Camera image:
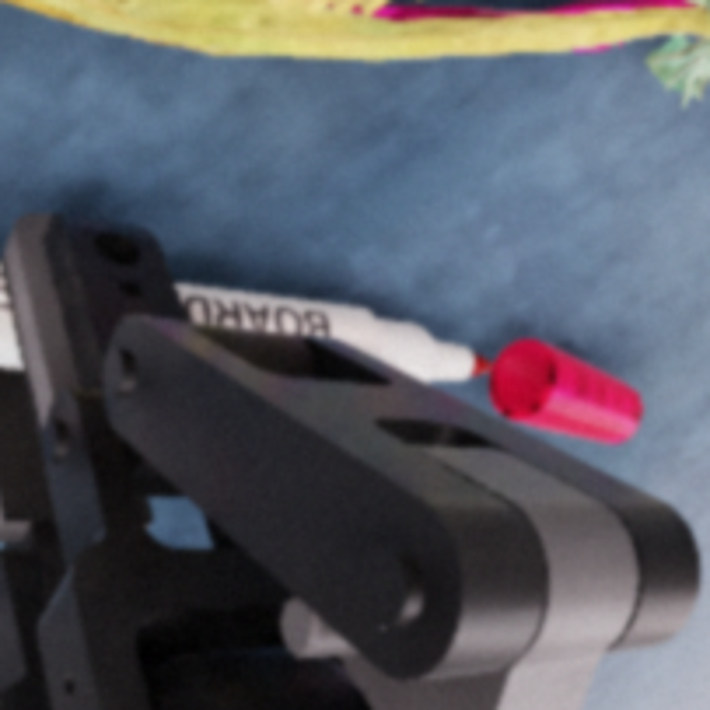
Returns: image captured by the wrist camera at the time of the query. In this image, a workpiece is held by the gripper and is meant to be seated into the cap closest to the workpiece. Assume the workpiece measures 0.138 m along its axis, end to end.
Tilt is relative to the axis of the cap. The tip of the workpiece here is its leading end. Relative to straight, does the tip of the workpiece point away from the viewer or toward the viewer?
toward
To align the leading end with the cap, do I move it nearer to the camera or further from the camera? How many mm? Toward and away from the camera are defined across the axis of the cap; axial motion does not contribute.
Further, 0.5 mm
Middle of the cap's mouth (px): [521, 379]
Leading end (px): [490, 366]
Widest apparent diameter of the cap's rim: 64 px
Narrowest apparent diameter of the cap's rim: 50 px
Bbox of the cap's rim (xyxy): [495, 348, 547, 410]
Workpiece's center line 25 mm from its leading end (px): [387, 355]
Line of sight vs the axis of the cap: 37.3°
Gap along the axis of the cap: 11.4 mm
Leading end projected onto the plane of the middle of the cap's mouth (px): [523, 378]
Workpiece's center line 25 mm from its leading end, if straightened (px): [406, 335]
